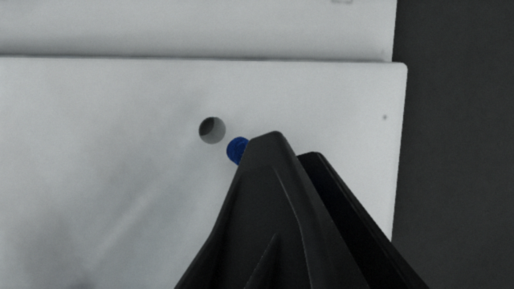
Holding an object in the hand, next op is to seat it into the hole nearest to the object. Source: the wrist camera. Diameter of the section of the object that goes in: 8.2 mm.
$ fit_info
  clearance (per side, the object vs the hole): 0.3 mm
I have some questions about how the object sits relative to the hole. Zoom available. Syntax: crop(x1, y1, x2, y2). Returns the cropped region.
crop(160, 90, 260, 190)
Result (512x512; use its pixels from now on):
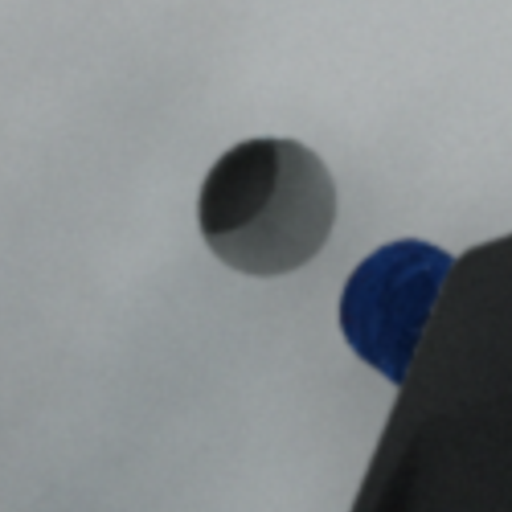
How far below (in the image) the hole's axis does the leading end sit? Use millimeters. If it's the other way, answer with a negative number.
3.3
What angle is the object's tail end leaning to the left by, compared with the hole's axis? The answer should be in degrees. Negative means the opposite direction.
-7
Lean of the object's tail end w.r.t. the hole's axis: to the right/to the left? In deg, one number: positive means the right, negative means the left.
7
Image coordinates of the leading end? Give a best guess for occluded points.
(397, 301)
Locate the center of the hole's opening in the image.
(268, 207)
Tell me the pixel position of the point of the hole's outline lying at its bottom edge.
(270, 275)
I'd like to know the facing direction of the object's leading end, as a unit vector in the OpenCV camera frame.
[-0.46, -0.28, 0.85]
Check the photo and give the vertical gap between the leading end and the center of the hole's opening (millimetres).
14.5 mm
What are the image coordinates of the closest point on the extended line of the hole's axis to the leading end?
(334, 252)
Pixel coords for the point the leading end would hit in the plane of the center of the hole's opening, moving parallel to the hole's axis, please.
(327, 252)
